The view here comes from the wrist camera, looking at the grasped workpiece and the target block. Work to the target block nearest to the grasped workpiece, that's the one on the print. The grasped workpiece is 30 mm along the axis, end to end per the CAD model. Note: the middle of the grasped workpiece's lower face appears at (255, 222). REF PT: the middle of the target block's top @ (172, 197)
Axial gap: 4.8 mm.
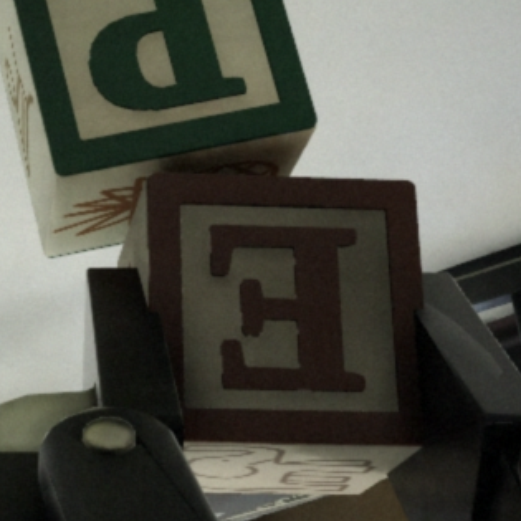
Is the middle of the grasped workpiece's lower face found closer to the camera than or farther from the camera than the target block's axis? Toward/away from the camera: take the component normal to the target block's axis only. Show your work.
Leading end at (255, 222), target block at (172, 197)
Gap along the axis ≈ 4.8 mm
Pushed straight on, it lands at (245, 185)
Its miss has a component of 7.0 px farther from the camera
Scale that way ≈ 2.6 px/mm
Offset = 7.0 / 2.6 = 2.7 mm
=> Farther
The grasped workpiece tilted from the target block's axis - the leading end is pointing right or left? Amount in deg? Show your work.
Leading end at (255, 222)
20 mm back along its center line: (261, 388)
If it were straight, that would be at (300, 385)
The difference has a component of 37.8 px left
At about 8.88 px/mm, that's 37.8 / 8.88 = 4.3 mm
Its back end leans asin(4.3 / 20) = 12° that way, so its leading end points right
=> Right, 12°
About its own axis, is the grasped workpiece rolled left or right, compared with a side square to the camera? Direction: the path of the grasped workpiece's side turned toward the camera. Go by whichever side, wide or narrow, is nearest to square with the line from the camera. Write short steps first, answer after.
Across its leading end, its midline runs from (130, 219) to (378, 226)
Square to the camera, that would run from (129, 228) to (383, 216)
So it's rolled about 12° right
=> Right
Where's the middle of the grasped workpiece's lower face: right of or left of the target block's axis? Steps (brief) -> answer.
Leading end at (255, 222), target block at (172, 197)
Gap along the axis ≈ 4.8 mm
Pushed straight on, it lands at (245, 185)
Its miss has a component of 73.0 px right
Scale that way ≈ 8.57 px/mm
Offset = 73.0 / 8.57 = 8.5 mm
=> Right
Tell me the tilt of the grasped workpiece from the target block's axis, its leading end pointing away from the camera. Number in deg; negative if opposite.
4
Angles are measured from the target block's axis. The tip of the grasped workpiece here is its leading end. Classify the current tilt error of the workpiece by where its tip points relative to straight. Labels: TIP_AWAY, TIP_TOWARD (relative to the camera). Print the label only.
TIP_AWAY
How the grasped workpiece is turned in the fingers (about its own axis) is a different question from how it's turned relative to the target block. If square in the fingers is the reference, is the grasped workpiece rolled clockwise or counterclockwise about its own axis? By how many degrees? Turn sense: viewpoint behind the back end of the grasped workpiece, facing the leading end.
Clockwise, 2°
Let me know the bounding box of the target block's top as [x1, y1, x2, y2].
[43, 124, 322, 261]
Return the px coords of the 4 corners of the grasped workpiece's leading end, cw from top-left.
(146, 170), (416, 179), (346, 266), (116, 260)
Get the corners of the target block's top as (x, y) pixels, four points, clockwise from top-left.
(55, 176), (322, 124), (271, 215), (43, 261)
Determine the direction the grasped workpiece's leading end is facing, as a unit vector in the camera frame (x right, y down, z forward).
[0.00, -0.96, 0.30]
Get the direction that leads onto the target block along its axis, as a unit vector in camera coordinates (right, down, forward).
[-0.22, -0.94, 0.25]
